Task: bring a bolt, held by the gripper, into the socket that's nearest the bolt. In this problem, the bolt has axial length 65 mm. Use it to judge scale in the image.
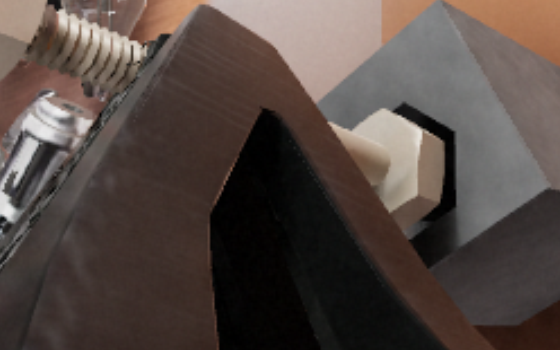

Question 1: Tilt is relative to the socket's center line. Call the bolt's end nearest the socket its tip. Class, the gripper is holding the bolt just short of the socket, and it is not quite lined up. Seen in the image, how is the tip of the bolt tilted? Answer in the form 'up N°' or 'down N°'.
down 5°
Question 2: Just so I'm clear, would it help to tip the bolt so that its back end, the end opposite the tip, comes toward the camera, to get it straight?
Yes
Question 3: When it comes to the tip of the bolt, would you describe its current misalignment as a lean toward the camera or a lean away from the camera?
Toward
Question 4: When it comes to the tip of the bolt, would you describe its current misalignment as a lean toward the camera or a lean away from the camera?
Toward
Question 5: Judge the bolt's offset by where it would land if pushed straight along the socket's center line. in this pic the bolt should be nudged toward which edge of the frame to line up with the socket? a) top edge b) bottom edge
a
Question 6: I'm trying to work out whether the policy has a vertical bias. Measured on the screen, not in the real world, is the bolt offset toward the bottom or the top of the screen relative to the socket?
Bottom
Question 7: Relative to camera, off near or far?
Near
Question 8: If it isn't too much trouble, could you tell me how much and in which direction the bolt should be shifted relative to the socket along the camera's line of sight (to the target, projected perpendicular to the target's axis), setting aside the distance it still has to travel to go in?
2.8 mm away from the camera
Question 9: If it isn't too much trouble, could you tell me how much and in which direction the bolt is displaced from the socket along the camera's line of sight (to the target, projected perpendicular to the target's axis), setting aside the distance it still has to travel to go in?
2.8 mm toward the camera
